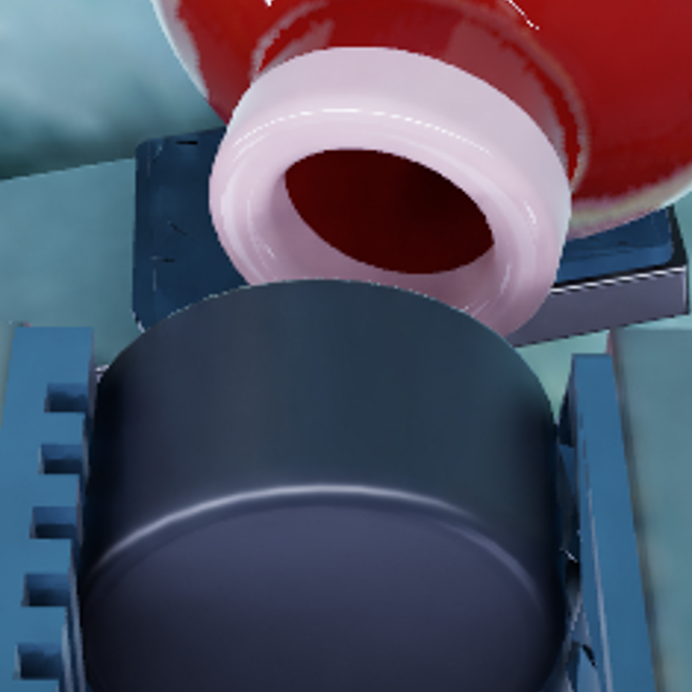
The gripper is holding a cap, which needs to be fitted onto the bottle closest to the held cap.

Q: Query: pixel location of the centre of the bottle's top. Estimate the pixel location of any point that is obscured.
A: [376, 242]

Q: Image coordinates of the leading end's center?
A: [320, 445]

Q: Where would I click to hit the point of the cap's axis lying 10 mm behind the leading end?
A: [319, 589]

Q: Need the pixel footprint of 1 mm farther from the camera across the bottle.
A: 10.9

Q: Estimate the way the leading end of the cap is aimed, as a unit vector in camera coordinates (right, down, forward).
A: [-0.04, -0.68, 0.73]

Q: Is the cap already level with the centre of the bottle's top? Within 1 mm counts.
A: No

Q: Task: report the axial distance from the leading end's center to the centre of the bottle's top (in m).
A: 0.0170 m

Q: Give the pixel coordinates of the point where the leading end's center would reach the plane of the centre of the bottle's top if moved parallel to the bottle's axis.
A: [391, 225]

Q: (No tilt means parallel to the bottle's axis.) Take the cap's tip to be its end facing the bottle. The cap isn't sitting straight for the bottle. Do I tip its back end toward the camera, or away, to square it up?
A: Away

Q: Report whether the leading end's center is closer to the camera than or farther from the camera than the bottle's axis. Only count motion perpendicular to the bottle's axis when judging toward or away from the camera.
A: Closer

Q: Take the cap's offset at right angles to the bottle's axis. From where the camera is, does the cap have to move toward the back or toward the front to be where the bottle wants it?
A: back

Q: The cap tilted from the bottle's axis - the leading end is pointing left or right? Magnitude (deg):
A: Left, 13°

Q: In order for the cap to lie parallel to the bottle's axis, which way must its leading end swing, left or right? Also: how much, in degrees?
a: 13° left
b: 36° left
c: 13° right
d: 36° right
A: c
